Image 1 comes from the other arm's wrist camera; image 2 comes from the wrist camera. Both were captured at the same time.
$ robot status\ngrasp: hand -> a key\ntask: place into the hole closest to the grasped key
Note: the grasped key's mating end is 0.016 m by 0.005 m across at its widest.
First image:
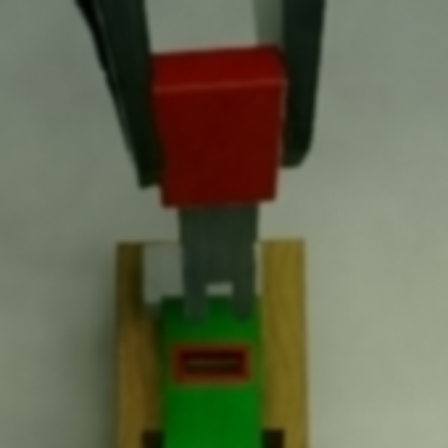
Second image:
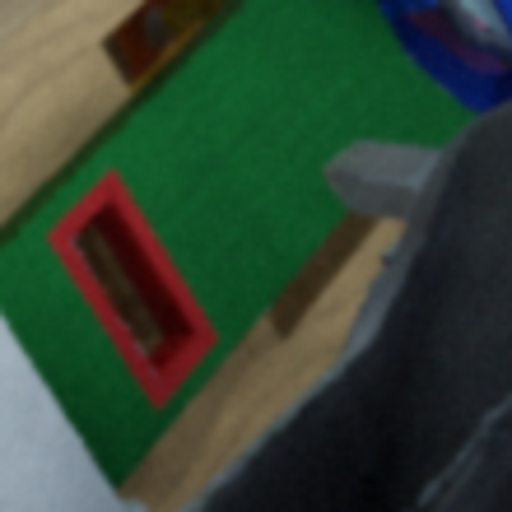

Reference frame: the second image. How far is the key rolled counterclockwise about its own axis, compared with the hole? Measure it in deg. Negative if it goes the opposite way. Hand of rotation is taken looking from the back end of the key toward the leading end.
3

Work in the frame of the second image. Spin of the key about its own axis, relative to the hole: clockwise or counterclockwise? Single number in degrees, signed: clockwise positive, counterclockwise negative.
-3

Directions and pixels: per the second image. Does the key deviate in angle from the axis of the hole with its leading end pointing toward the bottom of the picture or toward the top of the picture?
Up

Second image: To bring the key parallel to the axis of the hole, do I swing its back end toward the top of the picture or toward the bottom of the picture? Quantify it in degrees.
Up, 10°

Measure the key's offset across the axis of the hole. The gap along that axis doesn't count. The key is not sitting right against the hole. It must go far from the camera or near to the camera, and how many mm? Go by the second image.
Near to the camera, by 2.7 mm.

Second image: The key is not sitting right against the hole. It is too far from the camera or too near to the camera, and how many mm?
Too far from the camera, by 2.7 mm.

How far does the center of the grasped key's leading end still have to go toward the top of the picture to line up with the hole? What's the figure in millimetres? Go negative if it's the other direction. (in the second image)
-4.2

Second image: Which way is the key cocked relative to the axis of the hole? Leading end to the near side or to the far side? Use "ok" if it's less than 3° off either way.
Far side
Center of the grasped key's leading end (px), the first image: (219, 320)
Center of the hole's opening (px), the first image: (211, 363)
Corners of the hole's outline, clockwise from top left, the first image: (180, 353), (242, 351), (242, 374), (181, 375)
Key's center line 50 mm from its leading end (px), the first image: (216, 79)
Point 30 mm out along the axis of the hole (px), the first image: (210, 305)
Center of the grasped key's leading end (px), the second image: (364, 217)
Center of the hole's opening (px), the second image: (135, 288)
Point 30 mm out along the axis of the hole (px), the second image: (339, 265)
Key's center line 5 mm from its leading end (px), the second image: (393, 221)
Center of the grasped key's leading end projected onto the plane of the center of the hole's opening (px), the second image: (149, 246)
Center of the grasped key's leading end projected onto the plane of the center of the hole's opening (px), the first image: (219, 379)

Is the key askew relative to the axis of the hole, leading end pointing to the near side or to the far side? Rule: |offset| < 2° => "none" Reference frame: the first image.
Near side
